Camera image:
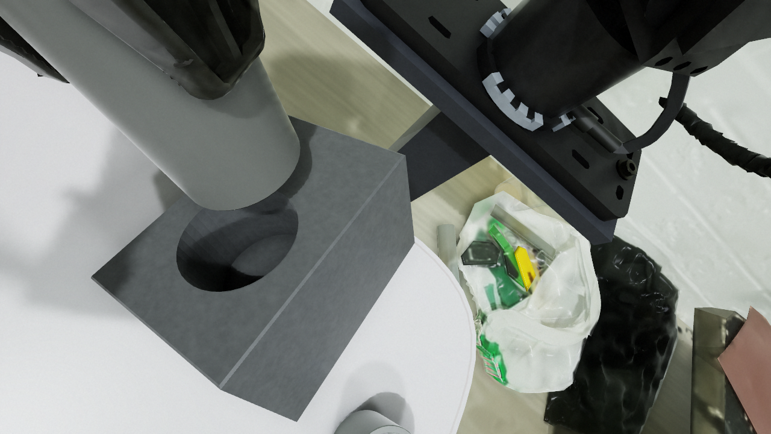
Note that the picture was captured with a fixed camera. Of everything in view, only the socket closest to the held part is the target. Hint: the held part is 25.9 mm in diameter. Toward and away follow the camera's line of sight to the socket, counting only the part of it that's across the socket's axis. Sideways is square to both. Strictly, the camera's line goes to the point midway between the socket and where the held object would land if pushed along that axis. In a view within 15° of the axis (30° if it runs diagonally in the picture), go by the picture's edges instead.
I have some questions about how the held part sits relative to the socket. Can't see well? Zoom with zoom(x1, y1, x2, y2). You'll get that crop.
zoom(70, 60, 400, 390)
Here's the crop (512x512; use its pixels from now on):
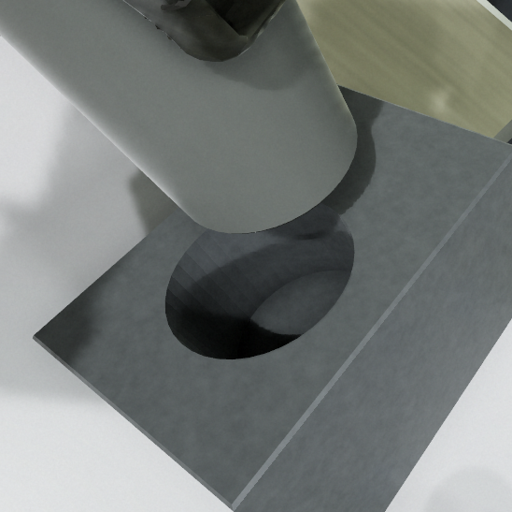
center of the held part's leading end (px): [268, 157]
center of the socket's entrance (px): [260, 270]
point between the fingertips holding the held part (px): [139, 4]
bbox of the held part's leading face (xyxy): [180, 92, 358, 235]
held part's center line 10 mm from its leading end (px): [231, 105]
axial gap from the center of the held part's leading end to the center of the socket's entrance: 11.0 mm
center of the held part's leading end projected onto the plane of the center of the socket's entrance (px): [299, 208]

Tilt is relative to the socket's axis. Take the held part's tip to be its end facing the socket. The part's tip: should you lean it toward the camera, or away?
toward

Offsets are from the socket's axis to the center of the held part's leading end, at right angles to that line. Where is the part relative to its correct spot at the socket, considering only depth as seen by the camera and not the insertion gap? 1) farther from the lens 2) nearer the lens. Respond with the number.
1

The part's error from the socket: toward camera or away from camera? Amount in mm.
Away from camera, 6.8 mm.
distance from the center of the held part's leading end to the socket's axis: 11.9 mm
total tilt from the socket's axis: 4°
